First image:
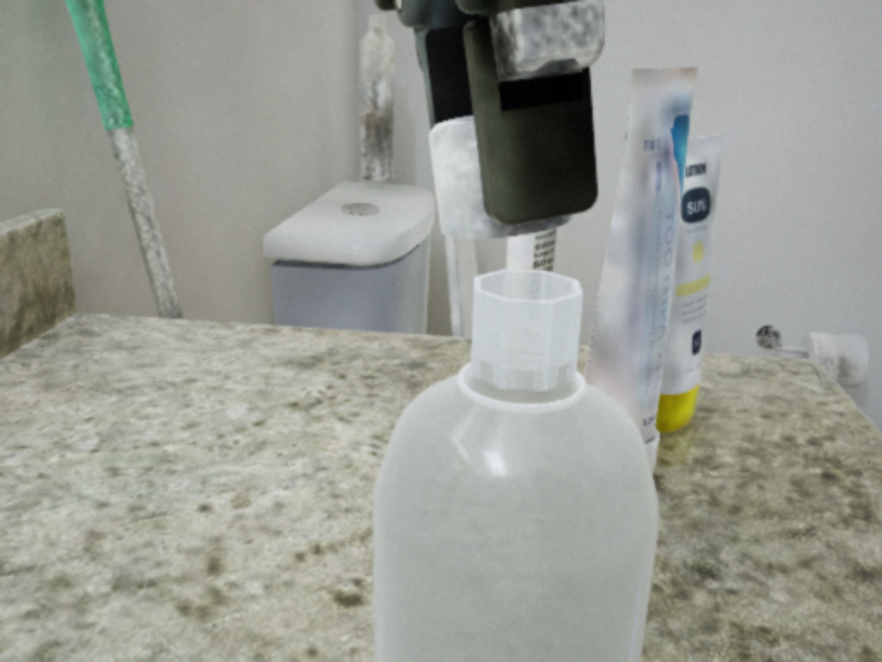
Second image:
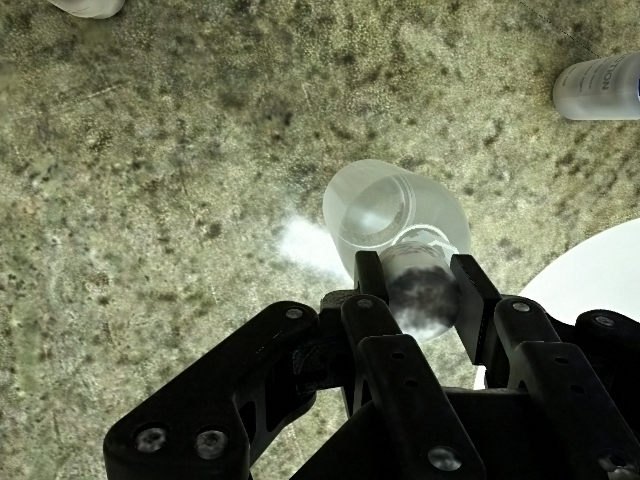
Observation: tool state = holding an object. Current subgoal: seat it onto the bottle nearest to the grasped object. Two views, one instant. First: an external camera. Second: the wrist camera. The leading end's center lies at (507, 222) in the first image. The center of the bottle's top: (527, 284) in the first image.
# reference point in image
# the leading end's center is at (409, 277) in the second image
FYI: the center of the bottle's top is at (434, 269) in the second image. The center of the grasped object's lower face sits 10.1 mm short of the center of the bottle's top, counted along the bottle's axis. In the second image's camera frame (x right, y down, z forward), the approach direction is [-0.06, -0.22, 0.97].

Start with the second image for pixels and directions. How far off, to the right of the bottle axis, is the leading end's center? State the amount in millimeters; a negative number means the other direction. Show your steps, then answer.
Leading end at (409, 277), bottle at (434, 269)
Gap along the axis ≈ 10.1 mm
Pushed straight on, it lands at (402, 270)
Its miss has a component of 32.1 px left
Scale that way ≈ 2.57 px/mm
Offset = 32.1 / 2.57 = 12.5 mm
Answer: -12.5
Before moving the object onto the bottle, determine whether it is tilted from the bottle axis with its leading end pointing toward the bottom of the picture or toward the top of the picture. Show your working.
Leading end at (409, 277)
20 mm back along its center line: (418, 304)
If it were straight, that would be at (424, 295)
The difference has a component of 8.4 px toward the bottom of the picture
At about 2.94 px/mm, that's 8.4 / 2.94 = 2.9 mm
Its back end leans asin(2.9 / 20) = 8° that way, so its leading end points toward the top of the picture
Answer: Up
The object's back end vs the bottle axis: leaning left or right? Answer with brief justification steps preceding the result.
Leading end at (409, 277)
20 mm back along its center line: (418, 304)
If it were straight, that would be at (424, 295)
The difference has a component of 4.6 px left
At about 3.05 px/mm, that's 4.6 / 3.05 = 1.5 mm
Its back end leans asin(1.5 / 20) = 4° that way, so its leading end points right
Answer: Left
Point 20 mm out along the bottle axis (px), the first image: (534, 186)
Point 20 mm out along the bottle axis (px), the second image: (451, 286)
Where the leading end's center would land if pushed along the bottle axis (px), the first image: (504, 267)
